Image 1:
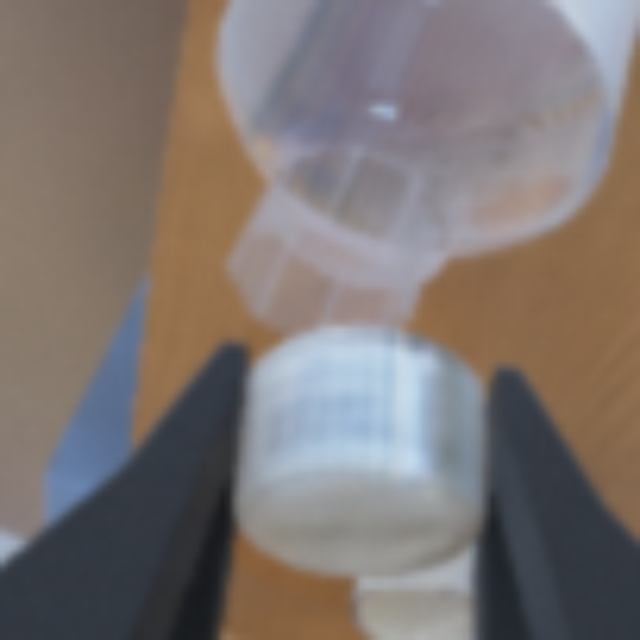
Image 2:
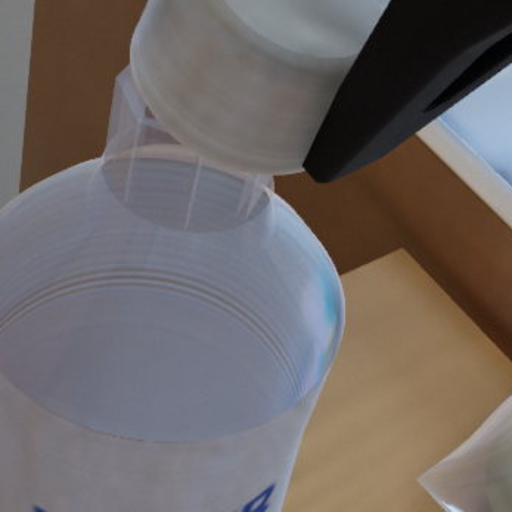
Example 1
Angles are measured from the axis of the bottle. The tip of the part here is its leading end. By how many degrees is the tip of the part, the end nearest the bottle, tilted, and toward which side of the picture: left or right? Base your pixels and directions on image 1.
15° to the left
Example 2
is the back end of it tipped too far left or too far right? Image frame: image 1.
right
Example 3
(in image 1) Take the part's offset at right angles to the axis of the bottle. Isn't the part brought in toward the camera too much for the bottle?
No
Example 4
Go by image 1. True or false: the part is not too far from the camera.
False
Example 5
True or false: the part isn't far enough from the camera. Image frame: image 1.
False
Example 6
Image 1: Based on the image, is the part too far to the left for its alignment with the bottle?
No
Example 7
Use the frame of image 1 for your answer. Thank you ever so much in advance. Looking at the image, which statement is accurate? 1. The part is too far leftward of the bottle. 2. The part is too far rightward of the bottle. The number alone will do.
2
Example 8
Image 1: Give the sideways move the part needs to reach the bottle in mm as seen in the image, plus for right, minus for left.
-9.9 mm
